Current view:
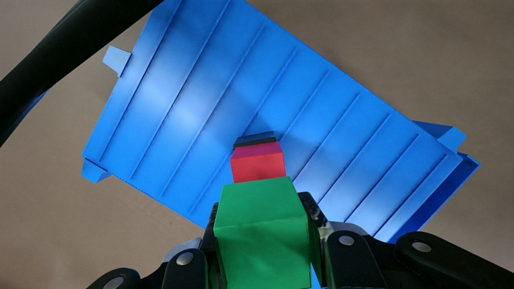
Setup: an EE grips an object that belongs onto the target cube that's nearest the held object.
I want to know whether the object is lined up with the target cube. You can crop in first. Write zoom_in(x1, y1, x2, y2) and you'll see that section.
zoom_in(140, 80, 340, 280)
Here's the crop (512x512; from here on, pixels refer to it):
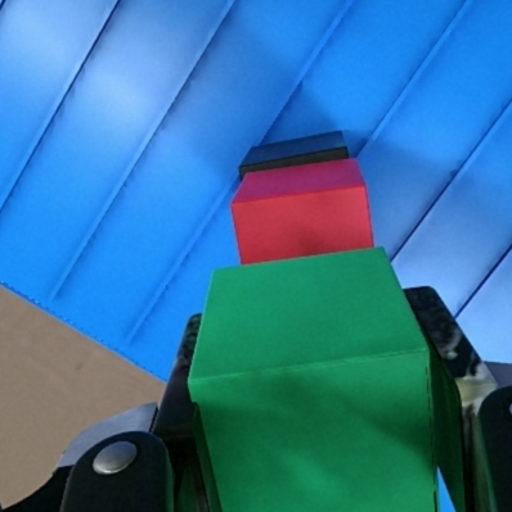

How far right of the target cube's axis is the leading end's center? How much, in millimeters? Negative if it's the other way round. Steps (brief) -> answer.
Leading end at [308, 331], target cube at [307, 258]
Gap along the axis ≈ 28.1 mm
Pushed straight on, it lands at [309, 277]
Its miss has a component of 2.9 px right
Scale that way ≈ 3.83 px/mm
Offset = 2.9 / 3.83 = 0.8 mm
=> +0.8

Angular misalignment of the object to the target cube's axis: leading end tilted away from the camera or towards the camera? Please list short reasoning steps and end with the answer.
If it were straight, the object would be seen about 29° from end-on
It's seen about 33° from end-on
Its rear end leans 33 - 29 = 4° away from the camera, so its leading end points towards the camera
=> Towards

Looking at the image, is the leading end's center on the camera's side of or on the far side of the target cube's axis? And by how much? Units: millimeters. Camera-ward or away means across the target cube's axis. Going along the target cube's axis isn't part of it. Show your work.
Leading end at [308, 331], target cube at [307, 258]
Gap along the axis ≈ 28.1 mm
Pushed straight on, it lands at [309, 277]
Its miss has a component of 18.7 px away from the camera
Scale that way ≈ 3.58 px/mm
Offset = 18.7 / 3.58 = 5.2 mm
=> Far side, 5.2 mm

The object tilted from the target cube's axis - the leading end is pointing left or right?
Left

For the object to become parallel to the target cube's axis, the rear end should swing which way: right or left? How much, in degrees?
Left, 4°

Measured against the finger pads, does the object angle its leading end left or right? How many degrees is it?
0°

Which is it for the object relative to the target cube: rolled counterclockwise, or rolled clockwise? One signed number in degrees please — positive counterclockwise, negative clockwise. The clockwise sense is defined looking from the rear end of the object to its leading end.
-1
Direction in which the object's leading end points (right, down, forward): [-0.05, -0.28, 0.96]
